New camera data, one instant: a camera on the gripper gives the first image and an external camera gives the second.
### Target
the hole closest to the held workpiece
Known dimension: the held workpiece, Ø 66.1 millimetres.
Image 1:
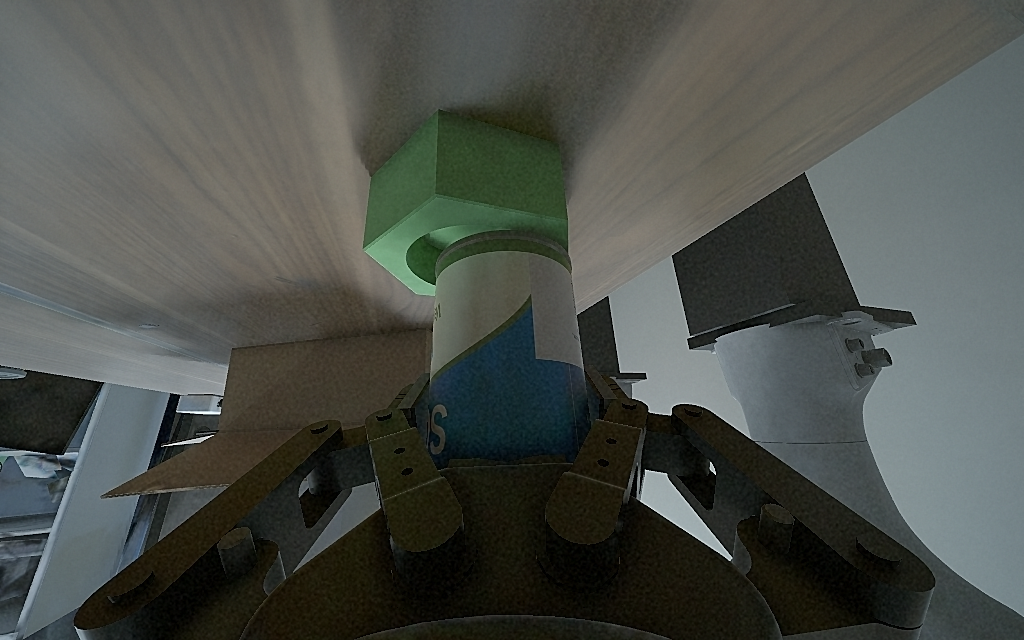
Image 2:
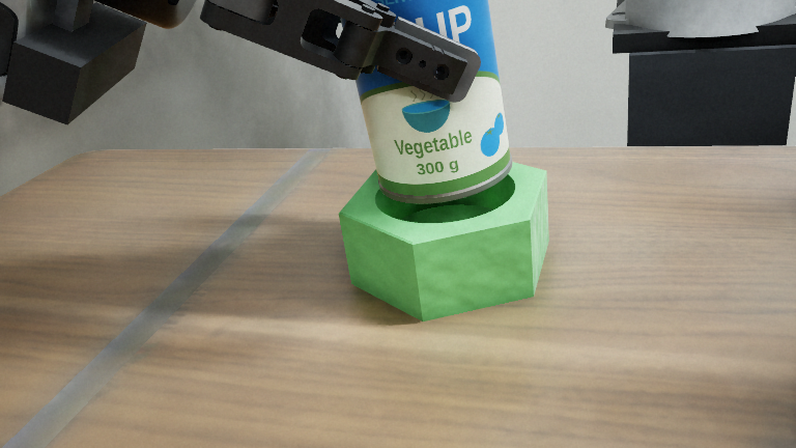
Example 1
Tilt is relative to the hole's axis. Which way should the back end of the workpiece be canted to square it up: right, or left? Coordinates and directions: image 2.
It should be canted right.
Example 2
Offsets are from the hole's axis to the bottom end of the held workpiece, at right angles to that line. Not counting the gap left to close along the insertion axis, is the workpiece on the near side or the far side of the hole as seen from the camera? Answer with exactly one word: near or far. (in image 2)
far
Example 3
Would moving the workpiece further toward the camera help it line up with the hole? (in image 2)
Yes
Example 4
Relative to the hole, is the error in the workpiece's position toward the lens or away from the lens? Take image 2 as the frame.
Away from the lens
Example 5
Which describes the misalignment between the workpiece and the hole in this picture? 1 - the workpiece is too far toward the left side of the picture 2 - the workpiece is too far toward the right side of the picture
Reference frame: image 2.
2
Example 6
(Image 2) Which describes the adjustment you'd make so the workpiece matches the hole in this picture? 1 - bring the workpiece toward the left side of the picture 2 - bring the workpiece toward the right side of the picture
1
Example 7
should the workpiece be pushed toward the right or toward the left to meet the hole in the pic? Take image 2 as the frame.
toward the left
